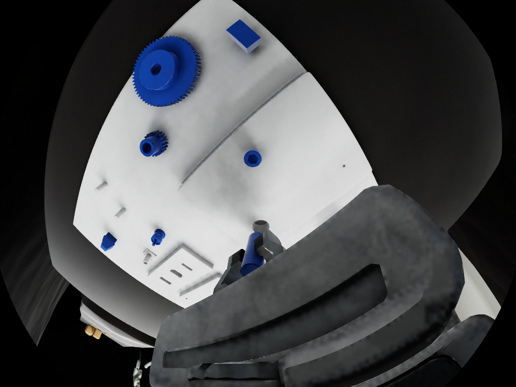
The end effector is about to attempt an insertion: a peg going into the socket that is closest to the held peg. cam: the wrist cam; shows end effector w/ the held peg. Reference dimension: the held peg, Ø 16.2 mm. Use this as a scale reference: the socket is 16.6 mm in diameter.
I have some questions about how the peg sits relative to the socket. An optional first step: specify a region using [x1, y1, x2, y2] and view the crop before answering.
[200, 180, 310, 290]
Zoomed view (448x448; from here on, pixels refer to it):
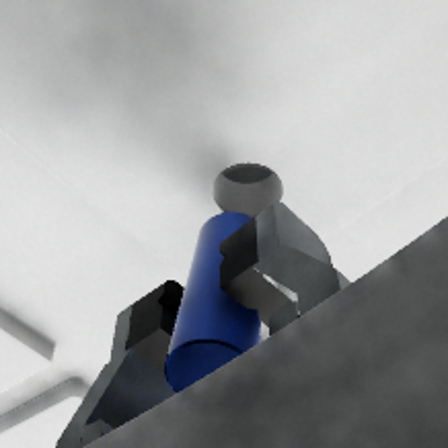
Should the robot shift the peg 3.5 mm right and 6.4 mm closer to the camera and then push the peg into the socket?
No. Swing the peg's rear end 5 degrees right and 13 degrees farther from the camera, pivoting on its leading end. Then make that move, and push it straight in.
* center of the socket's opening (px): (247, 191)
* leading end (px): (233, 241)
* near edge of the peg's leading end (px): (233, 210)
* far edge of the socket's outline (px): (247, 218)
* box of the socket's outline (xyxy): [212, 163, 282, 217]
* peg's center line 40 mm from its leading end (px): (214, 346)
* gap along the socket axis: 10.8 mm
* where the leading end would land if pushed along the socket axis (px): (233, 211)
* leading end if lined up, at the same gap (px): (248, 220)
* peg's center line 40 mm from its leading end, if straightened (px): (232, 378)
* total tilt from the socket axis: 13 degrees
